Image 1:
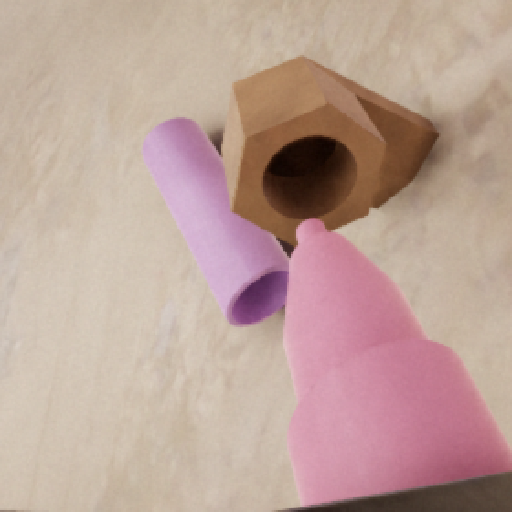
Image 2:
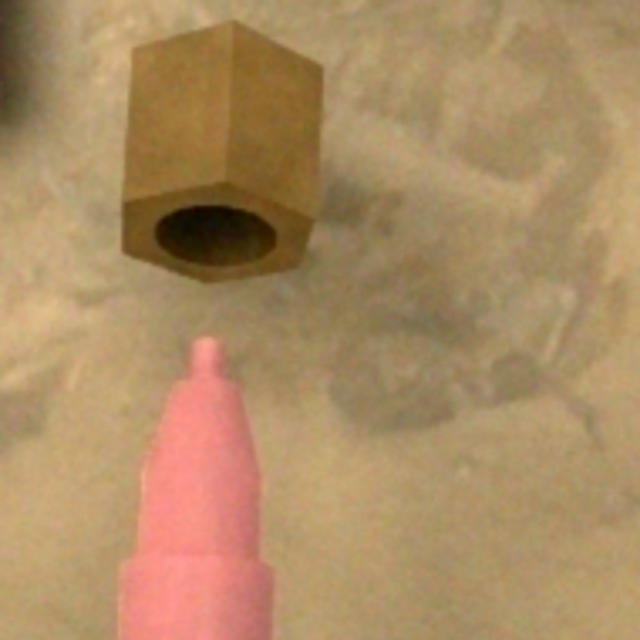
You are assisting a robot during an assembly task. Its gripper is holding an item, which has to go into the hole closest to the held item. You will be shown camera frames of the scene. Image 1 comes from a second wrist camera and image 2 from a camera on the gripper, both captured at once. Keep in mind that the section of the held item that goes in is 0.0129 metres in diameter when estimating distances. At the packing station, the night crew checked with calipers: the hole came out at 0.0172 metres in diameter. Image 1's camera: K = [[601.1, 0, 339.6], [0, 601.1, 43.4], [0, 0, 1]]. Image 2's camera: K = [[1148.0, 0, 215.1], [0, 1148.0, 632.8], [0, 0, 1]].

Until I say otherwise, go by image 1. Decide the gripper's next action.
Shift the item 2.9 mm to the right and 3.9 mm away from the viewer. Then push it straight in.
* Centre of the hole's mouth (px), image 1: (310, 178)
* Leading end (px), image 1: (308, 226)
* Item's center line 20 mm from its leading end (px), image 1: (349, 331)
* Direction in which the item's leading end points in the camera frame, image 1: [-0.29, -0.36, 0.89]
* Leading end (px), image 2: (209, 337)
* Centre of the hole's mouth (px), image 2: (215, 237)
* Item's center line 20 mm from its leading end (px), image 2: (202, 485)
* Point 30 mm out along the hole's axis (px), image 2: (204, 446)
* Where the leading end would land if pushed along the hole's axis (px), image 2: (215, 219)
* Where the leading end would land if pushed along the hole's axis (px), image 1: (288, 167)
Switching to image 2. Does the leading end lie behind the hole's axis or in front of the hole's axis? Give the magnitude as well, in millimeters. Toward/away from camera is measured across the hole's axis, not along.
4.8 mm in front
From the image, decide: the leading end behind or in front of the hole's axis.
In front
